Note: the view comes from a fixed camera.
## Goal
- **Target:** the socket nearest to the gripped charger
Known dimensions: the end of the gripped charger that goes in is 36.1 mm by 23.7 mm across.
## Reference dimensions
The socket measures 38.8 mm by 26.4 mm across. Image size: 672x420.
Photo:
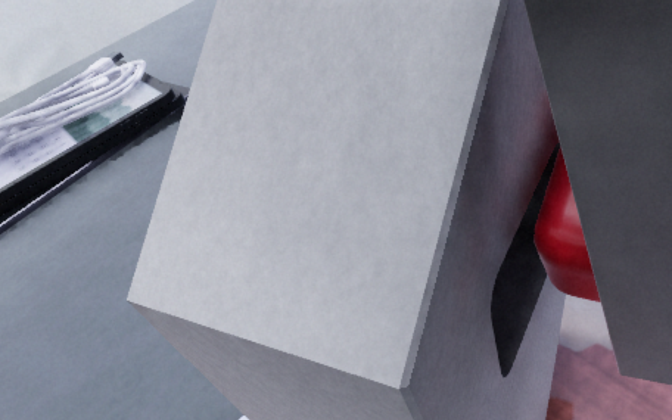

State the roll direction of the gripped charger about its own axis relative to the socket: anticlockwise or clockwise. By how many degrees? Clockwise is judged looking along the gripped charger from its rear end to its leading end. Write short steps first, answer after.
Across its leading end, its midline runs from (535, 268) to (593, 82)
Matched to the socket, that would run from (531, 245) to (593, 112)
So it's rolled about 22° anticlockwise
Answer: Anticlockwise, 22°
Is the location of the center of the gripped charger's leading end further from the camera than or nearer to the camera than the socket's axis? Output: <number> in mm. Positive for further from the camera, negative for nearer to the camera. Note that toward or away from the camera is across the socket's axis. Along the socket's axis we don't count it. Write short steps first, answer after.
Leading end at (565, 172), socket at (532, 259)
Gap along the axis ≈ 3.5 mm
Pushed straight in, it lands at (543, 170)
Its miss has a component of 5.1 px nearer to the camera
Scale that way ≈ 1.36 px/mm
Offset = 5.1 / 1.36 = 3.7 mm
Answer: -3.7
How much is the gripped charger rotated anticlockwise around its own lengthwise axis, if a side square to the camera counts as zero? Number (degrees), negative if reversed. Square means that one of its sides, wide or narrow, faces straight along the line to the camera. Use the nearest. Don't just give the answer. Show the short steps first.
Across its leading end, its midline runs from (535, 268) to (593, 82)
Square to the camera, that would run from (546, 274) to (586, 58)
So it's rolled about 29° clockwise
Answer: -29
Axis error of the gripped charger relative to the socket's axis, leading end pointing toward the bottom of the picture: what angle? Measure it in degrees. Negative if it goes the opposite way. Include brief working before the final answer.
Leading end at (565, 172)
10 mm back along its center line: (632, 179)
If it were straight, that would be at (633, 178)
The difference has a component of 1.3 px toward the bottom of the picture
At about 6.91 px/mm, that's 1.3 / 6.91 = 0.2 mm
Its rear end leans asin(0.2 / 10) = 1° that way, so its leading end points toward the top of the picture
Answer: -1
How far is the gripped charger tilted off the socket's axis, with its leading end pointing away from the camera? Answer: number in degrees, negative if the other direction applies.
1
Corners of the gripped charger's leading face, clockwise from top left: (589, 34), (596, 120), (544, 289), (523, 241)
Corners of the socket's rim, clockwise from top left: (562, 129), (561, 237), (503, 390), (487, 295)
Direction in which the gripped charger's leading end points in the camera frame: [-0.86, -0.22, 0.46]
